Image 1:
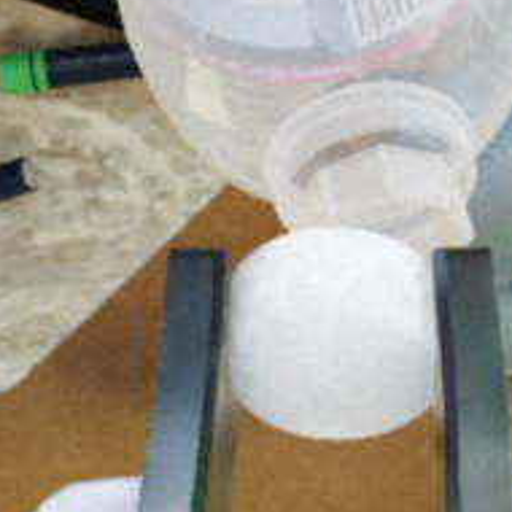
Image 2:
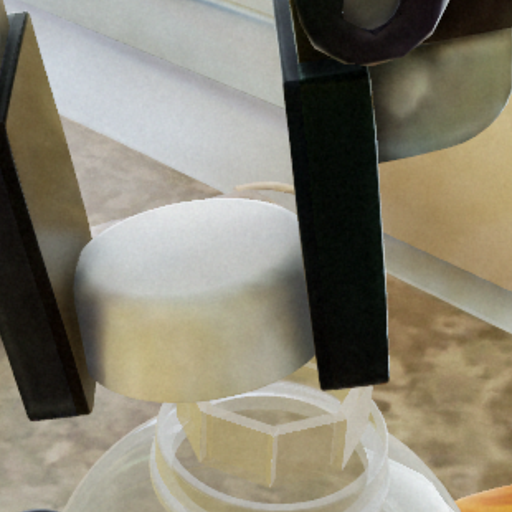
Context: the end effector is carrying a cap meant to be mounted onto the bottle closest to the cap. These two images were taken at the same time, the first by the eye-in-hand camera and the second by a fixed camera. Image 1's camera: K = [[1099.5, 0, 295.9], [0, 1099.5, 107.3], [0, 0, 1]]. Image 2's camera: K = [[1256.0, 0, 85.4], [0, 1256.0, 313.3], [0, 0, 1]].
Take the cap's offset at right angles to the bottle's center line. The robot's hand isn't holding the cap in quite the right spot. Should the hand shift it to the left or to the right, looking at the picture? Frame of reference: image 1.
It should shift it to the right.
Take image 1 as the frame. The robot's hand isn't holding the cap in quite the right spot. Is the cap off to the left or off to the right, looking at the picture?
It's off to the left.
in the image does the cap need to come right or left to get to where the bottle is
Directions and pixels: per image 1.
right
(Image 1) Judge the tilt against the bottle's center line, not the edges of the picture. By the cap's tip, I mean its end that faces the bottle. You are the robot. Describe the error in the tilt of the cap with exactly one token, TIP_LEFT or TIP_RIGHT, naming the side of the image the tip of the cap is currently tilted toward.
TIP_RIGHT
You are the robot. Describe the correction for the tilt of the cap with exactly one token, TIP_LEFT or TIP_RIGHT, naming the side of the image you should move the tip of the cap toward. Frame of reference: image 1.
TIP_LEFT
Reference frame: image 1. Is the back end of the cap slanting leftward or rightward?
It slants leftward.
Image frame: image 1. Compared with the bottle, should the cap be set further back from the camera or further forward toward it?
Further forward
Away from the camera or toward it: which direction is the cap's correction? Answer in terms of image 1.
Toward the camera.
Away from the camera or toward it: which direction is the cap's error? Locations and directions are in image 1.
Away from the camera.
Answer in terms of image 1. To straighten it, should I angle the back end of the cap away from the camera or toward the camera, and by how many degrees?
Away from the camera, 10 degrees
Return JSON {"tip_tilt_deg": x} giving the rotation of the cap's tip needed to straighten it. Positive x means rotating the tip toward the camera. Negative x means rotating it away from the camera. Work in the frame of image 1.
{"tip_tilt_deg": 10}
